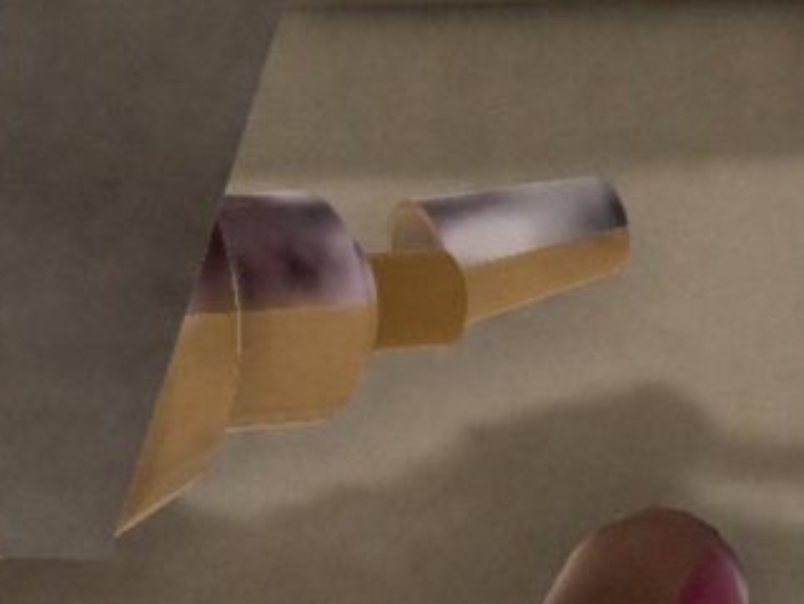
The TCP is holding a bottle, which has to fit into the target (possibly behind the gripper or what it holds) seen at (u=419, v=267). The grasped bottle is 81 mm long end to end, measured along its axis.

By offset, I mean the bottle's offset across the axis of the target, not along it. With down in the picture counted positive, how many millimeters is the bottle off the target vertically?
2.6 mm
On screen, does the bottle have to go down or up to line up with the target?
Up
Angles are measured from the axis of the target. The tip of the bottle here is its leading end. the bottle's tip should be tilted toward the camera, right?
yes
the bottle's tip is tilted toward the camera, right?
no
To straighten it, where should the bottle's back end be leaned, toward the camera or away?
It should be leaned away from the camera.
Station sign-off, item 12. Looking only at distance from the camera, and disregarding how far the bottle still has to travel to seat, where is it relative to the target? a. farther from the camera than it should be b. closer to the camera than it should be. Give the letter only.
b
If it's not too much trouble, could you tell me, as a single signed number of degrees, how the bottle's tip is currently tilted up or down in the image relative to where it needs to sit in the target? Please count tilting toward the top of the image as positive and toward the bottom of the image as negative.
-7.9°
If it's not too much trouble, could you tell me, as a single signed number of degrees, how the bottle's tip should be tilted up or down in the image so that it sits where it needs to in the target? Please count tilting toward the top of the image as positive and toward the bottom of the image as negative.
+7.9°
